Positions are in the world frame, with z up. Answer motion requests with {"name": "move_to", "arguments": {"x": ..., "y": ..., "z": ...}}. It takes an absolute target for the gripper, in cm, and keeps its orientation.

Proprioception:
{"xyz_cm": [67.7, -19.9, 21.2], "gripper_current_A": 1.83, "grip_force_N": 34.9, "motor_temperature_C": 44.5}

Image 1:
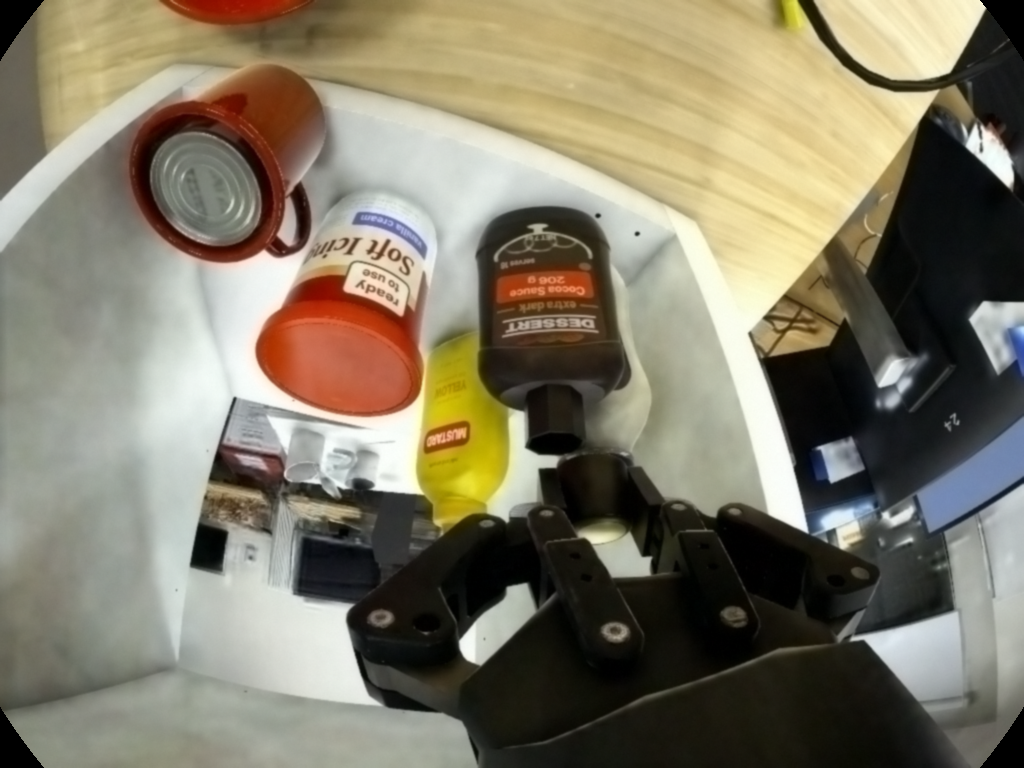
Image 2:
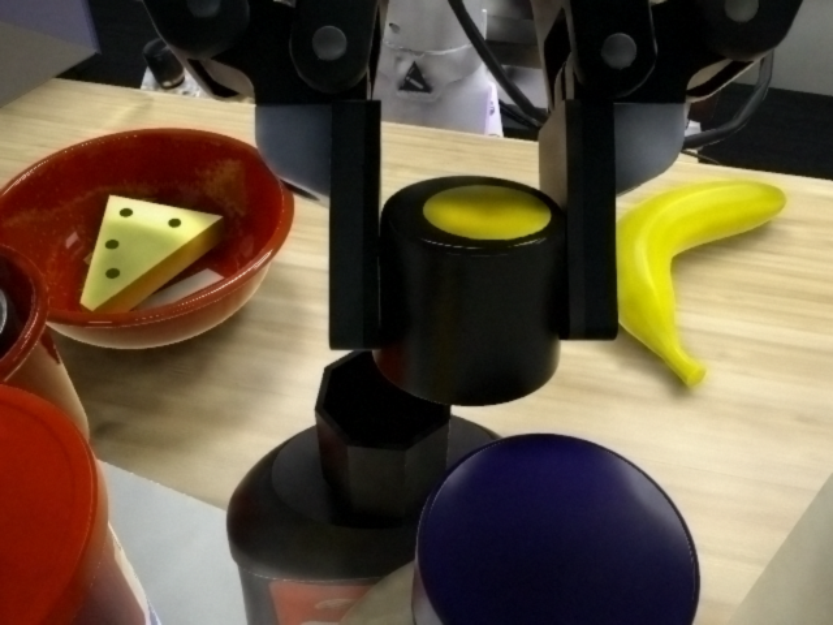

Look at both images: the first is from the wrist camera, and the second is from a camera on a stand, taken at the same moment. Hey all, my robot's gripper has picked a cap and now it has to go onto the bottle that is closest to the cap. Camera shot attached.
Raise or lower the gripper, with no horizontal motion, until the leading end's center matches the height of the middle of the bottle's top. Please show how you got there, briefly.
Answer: Now at [67.7, -19.9, 21.2]
Move by [0.0, 0.0, -1.4]
x: 67.7 + 0.0 = 67.7
y: -19.9 + 0.0 = -19.9
z: 21.2 - 1.4 = 19.8
Answer: {"name": "move_to", "arguments": {"x": 67.7, "y": -19.9, "z": 19.8}}
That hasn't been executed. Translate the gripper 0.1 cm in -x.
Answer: {"name": "move_to", "arguments": {"x": 67.6, "y": -19.9, "z": 21.2}}
